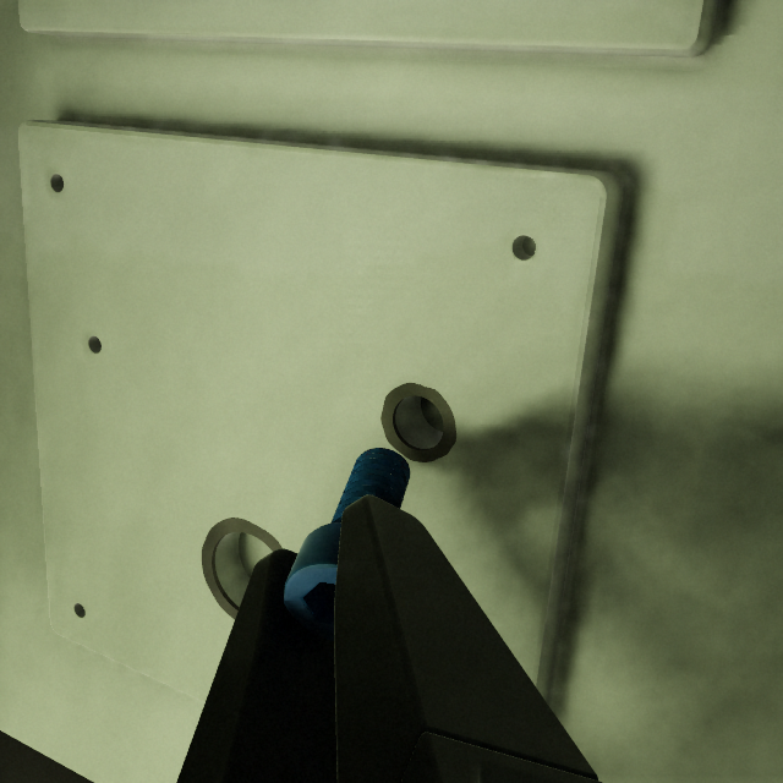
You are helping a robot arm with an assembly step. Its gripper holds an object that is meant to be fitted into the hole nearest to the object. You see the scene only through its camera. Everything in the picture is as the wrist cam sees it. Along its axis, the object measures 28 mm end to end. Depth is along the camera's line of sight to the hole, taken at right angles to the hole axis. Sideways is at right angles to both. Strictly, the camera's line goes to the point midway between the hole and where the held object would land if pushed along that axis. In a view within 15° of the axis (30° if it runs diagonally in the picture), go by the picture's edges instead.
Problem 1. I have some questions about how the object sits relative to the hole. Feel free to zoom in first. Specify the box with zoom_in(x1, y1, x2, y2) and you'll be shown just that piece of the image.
zoom_in(310, 350, 520, 560)
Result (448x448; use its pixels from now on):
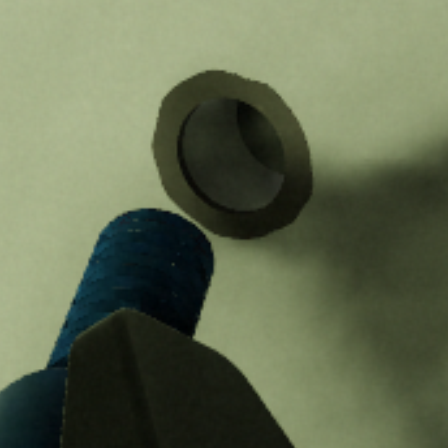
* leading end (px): (156, 253)
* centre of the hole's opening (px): (230, 156)
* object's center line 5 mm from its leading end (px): (141, 296)
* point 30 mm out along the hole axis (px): (1, 297)
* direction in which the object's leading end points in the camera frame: [0.20, -0.50, 0.84]
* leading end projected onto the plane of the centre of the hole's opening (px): (215, 214)
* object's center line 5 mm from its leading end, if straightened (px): (120, 277)
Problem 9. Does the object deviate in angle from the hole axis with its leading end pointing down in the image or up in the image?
up
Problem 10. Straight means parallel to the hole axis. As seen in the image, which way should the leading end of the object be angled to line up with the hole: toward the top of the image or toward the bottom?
bottom
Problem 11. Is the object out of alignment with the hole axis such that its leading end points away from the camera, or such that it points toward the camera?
away
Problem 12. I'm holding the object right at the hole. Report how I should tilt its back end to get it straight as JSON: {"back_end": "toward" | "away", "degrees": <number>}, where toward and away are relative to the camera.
{"back_end": "away", "degrees": 4.1}
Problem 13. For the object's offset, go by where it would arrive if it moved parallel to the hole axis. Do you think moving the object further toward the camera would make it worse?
No
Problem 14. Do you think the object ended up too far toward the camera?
No
